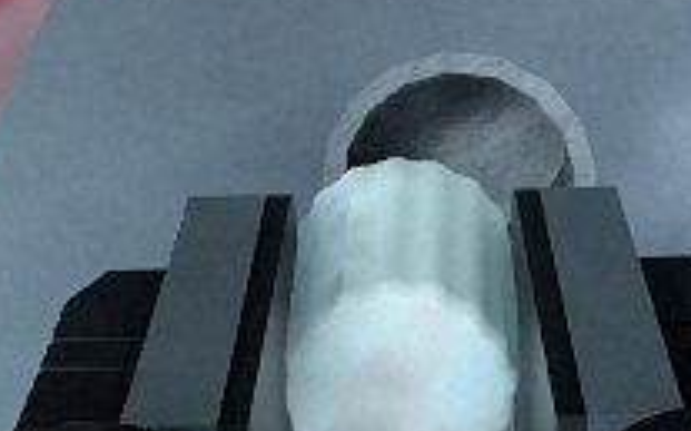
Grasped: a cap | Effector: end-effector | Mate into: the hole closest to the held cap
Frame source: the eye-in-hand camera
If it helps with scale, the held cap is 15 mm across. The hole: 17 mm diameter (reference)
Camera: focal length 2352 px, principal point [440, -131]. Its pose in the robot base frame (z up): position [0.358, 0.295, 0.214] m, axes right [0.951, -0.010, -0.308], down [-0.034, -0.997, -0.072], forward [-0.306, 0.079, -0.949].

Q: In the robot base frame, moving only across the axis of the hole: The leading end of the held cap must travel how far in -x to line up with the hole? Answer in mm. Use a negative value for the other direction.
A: -3.5
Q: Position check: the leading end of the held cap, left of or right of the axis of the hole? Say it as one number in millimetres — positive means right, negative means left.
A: -3.7
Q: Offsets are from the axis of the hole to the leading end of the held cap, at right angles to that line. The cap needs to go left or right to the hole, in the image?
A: Right
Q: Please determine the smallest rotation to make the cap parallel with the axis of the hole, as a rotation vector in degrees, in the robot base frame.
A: [-4, -1, 1]
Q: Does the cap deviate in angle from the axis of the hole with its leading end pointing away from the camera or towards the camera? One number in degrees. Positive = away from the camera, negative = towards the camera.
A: -4
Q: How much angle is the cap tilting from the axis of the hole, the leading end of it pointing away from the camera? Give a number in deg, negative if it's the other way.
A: -4
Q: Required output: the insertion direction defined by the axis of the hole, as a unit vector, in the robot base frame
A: [-0.28, 0.31, -0.91]
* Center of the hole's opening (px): [458, 182]
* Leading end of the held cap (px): [404, 253]
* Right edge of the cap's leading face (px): [514, 257]
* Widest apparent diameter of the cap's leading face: 220 px
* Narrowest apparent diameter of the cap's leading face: 198 px
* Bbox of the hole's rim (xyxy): [344, 73, 573, 288]
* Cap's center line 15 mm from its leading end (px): [400, 363]
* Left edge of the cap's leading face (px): [293, 250]
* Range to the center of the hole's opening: 17.7 cm
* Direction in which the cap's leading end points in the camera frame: [0.00, -0.30, 0.95]
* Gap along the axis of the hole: 14.3 mm
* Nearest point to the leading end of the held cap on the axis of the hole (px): [457, 258]
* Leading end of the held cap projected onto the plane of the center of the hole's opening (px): [409, 178]
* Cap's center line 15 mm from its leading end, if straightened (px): [397, 348]
